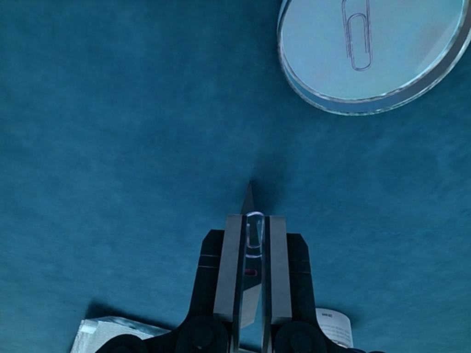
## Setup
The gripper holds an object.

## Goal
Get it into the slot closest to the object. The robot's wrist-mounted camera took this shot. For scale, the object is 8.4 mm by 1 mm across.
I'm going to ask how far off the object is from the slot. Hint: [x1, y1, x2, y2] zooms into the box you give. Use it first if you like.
[190, 210, 290, 310]
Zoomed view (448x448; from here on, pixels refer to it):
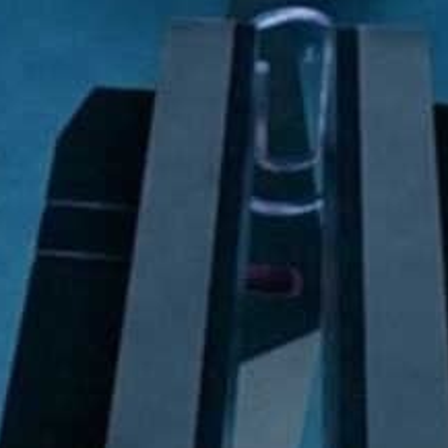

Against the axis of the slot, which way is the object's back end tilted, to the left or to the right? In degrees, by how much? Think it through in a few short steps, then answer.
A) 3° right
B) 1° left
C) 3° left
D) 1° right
Leading end at (286, 211)
20 mm back along its center line: (292, 78)
If it were straight, that would be at (306, 78)
The difference has a component of 14.0 px to the left
At about 13.04 px/mm, that's 14.0 / 13.04 = 1.1 mm
Its back end leans asin(1.1 / 20) = 3° that way, so its leading end points to the right
Answer: C

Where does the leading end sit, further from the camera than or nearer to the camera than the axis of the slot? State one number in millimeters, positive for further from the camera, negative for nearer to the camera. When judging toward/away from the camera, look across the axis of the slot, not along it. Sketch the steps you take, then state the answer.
Leading end at (286, 211), slot at (240, 278)
Gap along the axis ≈ 11.1 mm
Pushed straight in, it lands at (277, 274)
Its miss has a component of 9.3 px further from the camera
Scale that way ≈ 10.01 px/mm
Offset = 9.3 / 10.01 = 0.9 mm
Answer: 0.9

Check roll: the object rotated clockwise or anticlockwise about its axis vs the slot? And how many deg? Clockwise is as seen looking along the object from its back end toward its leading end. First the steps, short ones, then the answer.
Across its leading end, its midline runs from (249, 214) to (324, 208)
Matched to the slot, that would run from (248, 209) to (324, 214)
So it's rolled about 9° anticlockwise
Answer: anticlockwise, 9°

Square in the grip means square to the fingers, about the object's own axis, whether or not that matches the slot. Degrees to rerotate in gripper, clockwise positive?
+8°

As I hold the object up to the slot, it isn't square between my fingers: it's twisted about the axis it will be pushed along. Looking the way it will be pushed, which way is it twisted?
Counterclockwise
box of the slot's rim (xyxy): [185, 261, 295, 295]
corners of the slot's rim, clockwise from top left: (188, 261), (295, 271), (294, 295), (185, 285)
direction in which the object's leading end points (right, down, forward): [0.01, 0.68, 0.73]
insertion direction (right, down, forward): [-0.04, 0.68, 0.73]
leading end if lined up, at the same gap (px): (248, 215)
